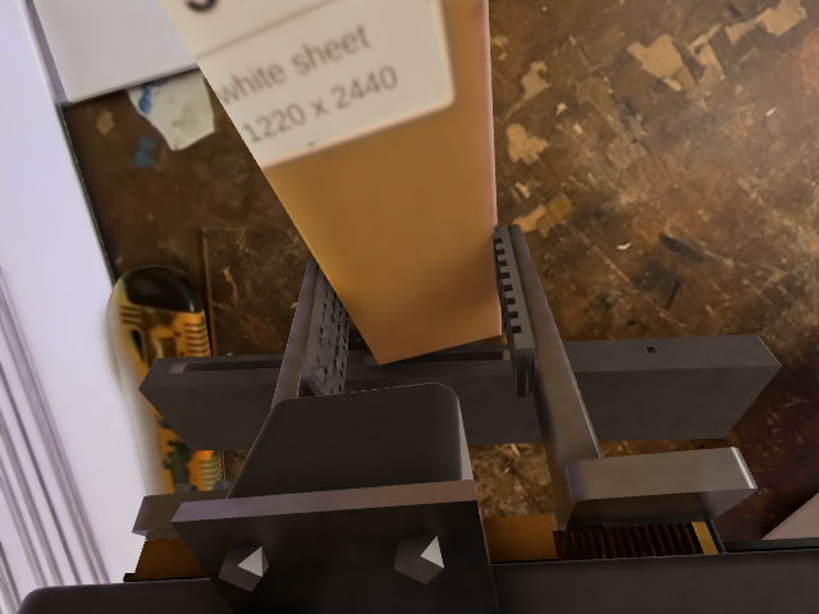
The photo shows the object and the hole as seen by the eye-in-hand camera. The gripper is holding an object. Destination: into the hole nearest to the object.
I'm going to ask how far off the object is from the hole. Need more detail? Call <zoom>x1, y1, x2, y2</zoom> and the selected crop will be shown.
<zoom>260, 0, 760, 500</zoom>
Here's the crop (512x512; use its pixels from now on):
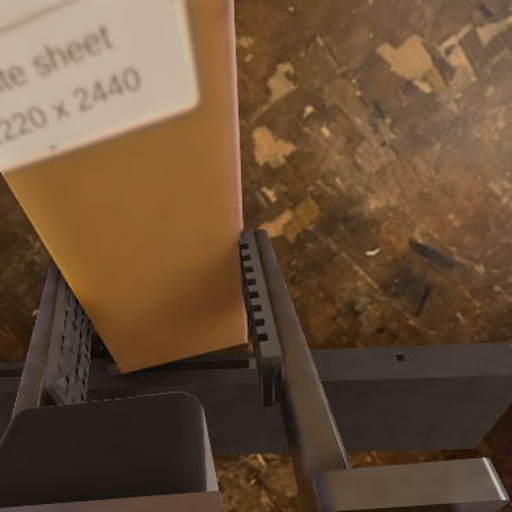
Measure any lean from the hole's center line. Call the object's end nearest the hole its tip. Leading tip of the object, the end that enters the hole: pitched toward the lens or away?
Away
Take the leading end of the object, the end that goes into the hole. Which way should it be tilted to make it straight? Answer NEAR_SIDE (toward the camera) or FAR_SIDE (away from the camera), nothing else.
NEAR_SIDE
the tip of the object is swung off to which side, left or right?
right
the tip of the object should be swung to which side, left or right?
left
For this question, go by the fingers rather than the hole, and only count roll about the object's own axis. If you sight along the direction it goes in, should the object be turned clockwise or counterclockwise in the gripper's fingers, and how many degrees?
Clockwise, 8 degrees
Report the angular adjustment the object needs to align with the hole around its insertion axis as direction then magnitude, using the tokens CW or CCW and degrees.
CW 9
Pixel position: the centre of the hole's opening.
(184, 366)
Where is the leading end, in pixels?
(184, 355)
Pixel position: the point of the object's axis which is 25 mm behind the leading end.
(172, 319)
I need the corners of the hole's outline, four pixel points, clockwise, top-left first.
(121, 364), (248, 359), (250, 368), (120, 373)
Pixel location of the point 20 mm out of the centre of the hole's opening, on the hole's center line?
(182, 328)
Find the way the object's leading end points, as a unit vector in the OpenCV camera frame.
[0.20, 0.55, 0.81]
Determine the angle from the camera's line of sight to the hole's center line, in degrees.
40°
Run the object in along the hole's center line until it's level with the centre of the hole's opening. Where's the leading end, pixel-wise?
(184, 366)
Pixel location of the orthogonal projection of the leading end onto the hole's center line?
(184, 355)
